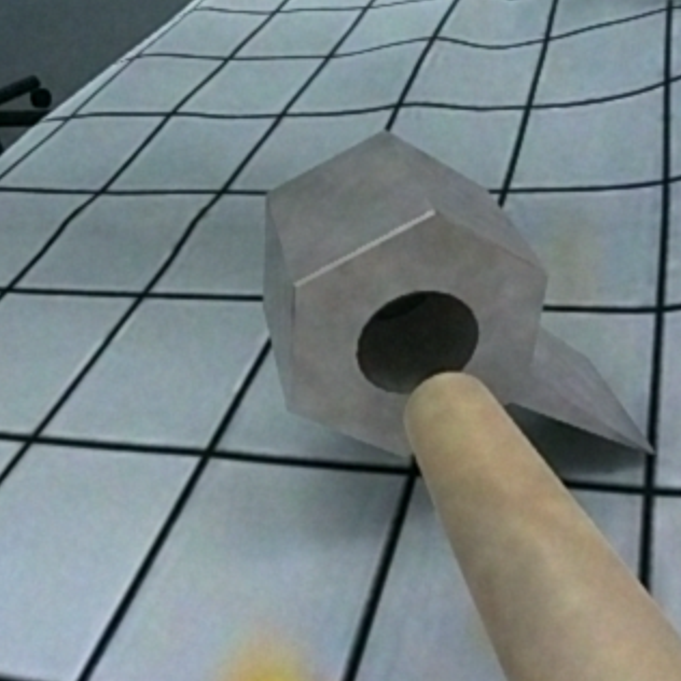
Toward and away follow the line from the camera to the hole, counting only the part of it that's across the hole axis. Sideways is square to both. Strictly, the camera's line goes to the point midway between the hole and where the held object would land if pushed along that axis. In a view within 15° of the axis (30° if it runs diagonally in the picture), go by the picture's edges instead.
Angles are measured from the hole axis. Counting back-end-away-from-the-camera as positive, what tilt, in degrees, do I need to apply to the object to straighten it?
13 degrees

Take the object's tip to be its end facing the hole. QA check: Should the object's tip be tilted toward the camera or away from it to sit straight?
The tip should be tilted 13° toward the camera.

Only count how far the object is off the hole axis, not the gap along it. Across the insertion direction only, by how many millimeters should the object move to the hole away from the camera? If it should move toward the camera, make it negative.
-2 mm
